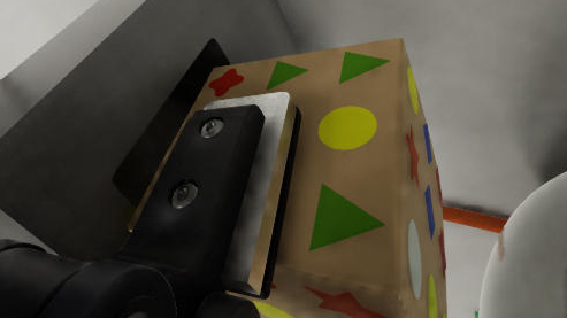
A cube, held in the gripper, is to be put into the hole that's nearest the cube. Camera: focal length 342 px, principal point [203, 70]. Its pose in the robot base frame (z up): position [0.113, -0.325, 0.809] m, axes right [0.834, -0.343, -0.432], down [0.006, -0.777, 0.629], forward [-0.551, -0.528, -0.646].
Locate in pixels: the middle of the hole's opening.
[218, 159]

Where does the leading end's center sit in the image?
[220, 188]

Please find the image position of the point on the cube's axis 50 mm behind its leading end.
[404, 208]

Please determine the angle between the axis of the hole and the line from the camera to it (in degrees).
53°

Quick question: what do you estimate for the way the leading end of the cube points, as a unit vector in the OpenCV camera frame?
[-0.77, 0.13, 0.62]

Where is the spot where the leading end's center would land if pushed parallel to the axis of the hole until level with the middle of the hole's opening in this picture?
[215, 188]

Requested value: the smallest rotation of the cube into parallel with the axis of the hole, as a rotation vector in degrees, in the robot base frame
[0, -1, 0]

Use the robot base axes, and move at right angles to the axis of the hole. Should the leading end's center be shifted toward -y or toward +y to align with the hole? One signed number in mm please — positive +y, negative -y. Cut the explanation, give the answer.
+5

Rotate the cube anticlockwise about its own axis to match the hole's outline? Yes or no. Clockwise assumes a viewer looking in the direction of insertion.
no

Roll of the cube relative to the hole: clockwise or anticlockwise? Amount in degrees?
anticlockwise, 2°

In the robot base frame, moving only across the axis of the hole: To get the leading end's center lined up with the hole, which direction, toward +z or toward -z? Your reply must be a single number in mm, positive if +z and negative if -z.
-7

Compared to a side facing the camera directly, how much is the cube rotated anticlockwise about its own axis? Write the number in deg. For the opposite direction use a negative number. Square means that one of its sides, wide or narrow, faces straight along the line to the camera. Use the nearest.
-29

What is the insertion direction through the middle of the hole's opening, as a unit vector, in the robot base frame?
[-0.99, -0.17, 0.00]

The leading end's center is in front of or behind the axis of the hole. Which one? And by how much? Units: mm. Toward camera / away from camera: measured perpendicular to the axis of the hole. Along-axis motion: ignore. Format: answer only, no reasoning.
0 mm
